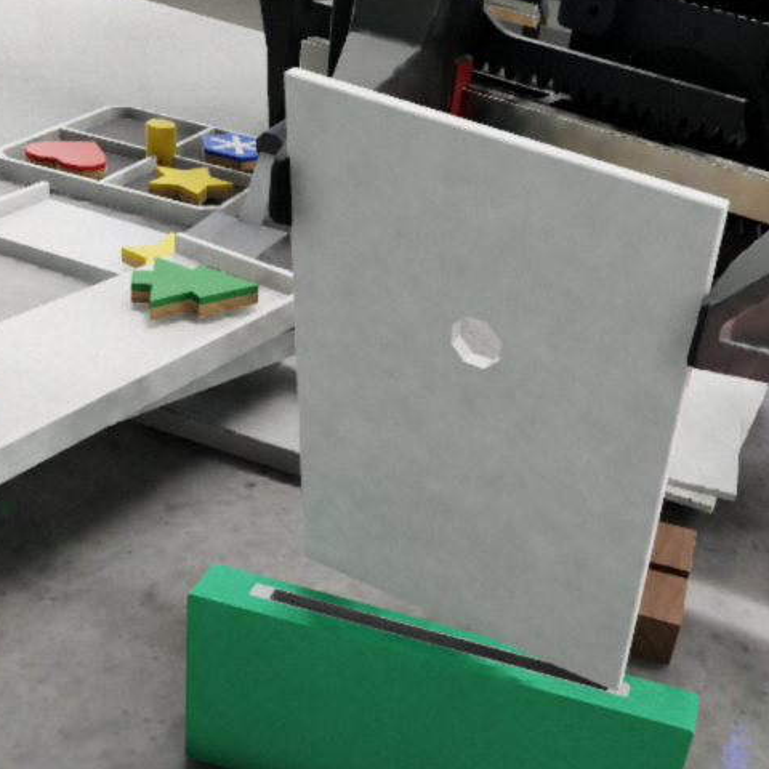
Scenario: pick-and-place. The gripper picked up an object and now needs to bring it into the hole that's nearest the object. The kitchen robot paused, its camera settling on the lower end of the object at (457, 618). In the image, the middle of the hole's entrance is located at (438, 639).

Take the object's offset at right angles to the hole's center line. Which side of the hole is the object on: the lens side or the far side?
the lens side
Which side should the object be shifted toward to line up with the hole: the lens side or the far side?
the far side
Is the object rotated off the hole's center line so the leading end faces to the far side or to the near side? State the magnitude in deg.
8 degrees to the far side
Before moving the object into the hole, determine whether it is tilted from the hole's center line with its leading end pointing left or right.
right
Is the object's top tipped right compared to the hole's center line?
no
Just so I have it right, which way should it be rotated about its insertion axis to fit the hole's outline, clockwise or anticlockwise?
Anticlockwise
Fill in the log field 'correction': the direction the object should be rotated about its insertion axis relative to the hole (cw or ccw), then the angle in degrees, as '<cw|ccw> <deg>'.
ccw 12
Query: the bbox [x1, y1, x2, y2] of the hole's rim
[268, 588, 610, 691]
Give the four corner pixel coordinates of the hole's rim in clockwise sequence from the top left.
(275, 588), (610, 679), (607, 691), (268, 598)
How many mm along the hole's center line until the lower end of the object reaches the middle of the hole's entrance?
7 mm
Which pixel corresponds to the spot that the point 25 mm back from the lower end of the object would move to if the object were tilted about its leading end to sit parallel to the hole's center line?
(474, 517)
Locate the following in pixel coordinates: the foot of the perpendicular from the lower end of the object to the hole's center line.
(442, 612)
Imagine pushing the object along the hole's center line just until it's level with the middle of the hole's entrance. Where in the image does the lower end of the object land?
(453, 644)
